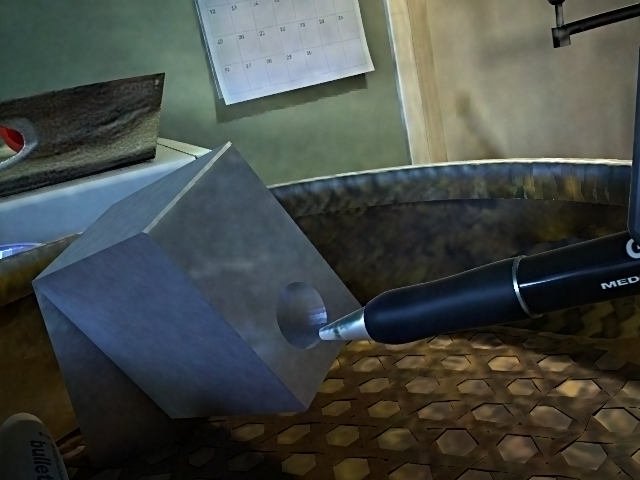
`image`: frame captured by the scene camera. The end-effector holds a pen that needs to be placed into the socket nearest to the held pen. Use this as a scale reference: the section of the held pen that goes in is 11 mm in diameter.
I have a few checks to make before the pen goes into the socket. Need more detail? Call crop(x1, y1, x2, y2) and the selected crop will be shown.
crop(180, 190, 440, 450)
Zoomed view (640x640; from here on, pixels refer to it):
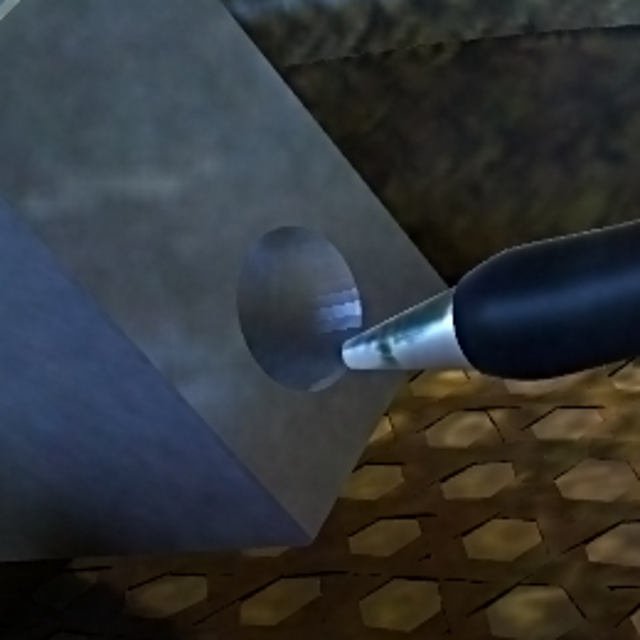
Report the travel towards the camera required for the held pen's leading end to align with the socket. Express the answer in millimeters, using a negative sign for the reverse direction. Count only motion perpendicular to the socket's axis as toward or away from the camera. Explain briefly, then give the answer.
Leading end at [351, 354], socket at [301, 308]
Gap along the axis ≈ 9.9 mm
Pushed straight in, it lands at [278, 366]
Its miss has a component of 33.0 px towards the camera
Scale that way ≈ 7.85 px/mm
Offset = 33.0 / 7.85 = 4.2 mm
=> -4.2
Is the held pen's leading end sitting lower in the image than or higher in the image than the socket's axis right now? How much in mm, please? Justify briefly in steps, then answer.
Leading end at [351, 354], socket at [301, 308]
Gap along the axis ≈ 9.9 mm
Pushed straight in, it lands at [278, 366]
Its miss has a component of 53.5 px down in the image
Scale that way ≈ 10.69 px/mm
Offset = 53.5 / 10.69 = 5.0 mm
=> 5.0 mm lower
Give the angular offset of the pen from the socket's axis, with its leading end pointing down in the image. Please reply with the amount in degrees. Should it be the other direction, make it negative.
2
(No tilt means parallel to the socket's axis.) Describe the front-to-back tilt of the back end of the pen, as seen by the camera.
Leaning away from the camera
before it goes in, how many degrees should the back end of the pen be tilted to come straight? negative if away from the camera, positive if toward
+6°
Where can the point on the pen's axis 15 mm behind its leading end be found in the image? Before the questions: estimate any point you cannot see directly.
[486, 323]
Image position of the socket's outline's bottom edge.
[316, 391]
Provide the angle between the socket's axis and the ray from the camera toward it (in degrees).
43
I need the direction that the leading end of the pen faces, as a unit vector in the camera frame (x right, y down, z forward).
[-0.75, 0.26, 0.61]
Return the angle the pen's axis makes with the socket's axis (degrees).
6
